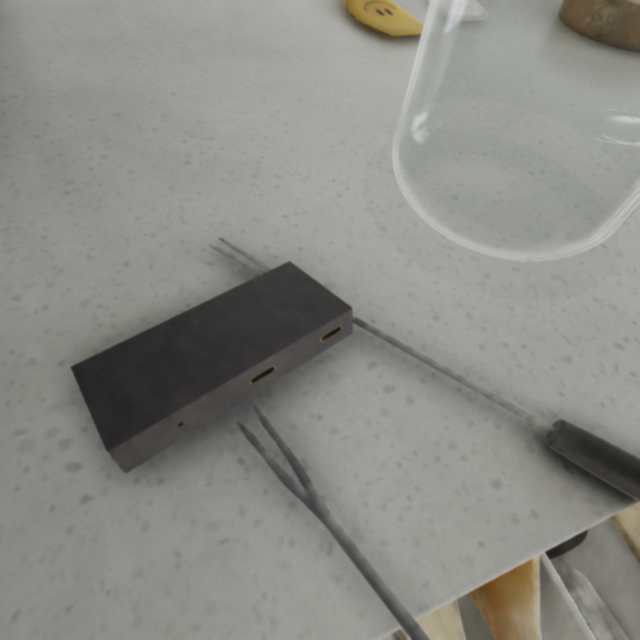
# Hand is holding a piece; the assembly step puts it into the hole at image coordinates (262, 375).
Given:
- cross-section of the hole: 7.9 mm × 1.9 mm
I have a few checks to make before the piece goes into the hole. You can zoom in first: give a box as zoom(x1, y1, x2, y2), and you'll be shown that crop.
zoom(160, 320, 330, 490)
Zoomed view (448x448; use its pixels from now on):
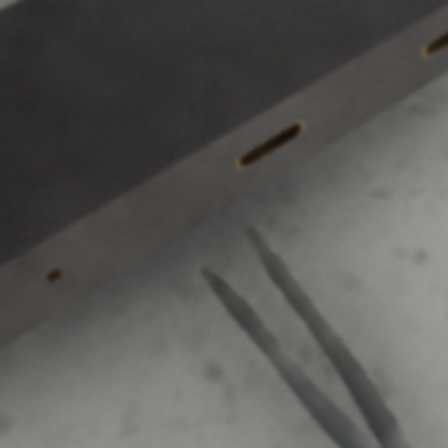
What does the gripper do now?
Twist the piece 17° clockwise, as seen from its back end. Move the piece 10.2 mm to the right. Then guide it straight in.
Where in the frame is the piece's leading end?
(226, 248)
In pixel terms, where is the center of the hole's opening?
(270, 145)
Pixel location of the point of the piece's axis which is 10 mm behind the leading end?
(279, 317)
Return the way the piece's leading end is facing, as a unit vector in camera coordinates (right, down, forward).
[-0.62, -0.53, 0.58]
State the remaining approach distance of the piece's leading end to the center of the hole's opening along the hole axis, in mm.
6.5 mm
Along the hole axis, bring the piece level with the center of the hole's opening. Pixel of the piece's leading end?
(195, 209)
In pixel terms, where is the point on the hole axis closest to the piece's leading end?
(303, 181)
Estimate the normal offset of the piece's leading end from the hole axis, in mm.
10.2
